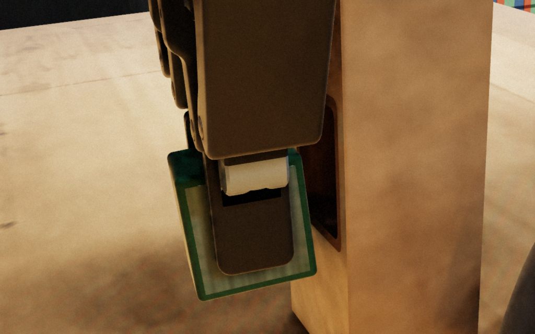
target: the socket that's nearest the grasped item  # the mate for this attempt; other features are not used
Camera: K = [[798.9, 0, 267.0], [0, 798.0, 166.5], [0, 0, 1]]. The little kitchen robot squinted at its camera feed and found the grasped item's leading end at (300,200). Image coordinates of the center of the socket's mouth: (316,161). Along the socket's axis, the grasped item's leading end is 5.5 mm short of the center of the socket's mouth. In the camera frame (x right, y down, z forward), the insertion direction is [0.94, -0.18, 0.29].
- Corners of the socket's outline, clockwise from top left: (296,84), (333,109), (337,241), (302,205)
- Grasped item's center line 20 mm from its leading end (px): (235,215)
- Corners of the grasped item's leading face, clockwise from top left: (281,127), (302,153), (319,276), (298,241)
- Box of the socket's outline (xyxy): [296, 84, 337, 241]
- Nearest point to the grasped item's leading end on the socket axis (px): (299,165)
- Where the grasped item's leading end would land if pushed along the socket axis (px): (317,197)

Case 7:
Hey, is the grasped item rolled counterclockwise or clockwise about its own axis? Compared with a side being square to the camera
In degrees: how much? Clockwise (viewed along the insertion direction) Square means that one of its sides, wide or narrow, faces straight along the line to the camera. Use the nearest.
Clockwise, 24 degrees

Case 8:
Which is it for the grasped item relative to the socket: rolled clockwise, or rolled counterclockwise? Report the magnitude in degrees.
Counterclockwise, 3 degrees

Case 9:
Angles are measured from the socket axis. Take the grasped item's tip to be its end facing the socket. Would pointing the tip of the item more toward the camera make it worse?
Yes

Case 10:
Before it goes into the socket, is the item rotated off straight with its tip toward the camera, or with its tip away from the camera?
It's rotated with its tip toward the camera.

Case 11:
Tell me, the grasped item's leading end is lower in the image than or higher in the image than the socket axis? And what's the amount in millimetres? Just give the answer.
Lower, 10 mm

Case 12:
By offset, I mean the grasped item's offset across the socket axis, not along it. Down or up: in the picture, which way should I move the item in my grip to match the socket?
up

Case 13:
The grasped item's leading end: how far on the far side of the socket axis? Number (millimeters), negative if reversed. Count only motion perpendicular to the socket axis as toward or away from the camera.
+6

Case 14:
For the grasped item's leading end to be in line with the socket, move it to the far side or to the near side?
Near side
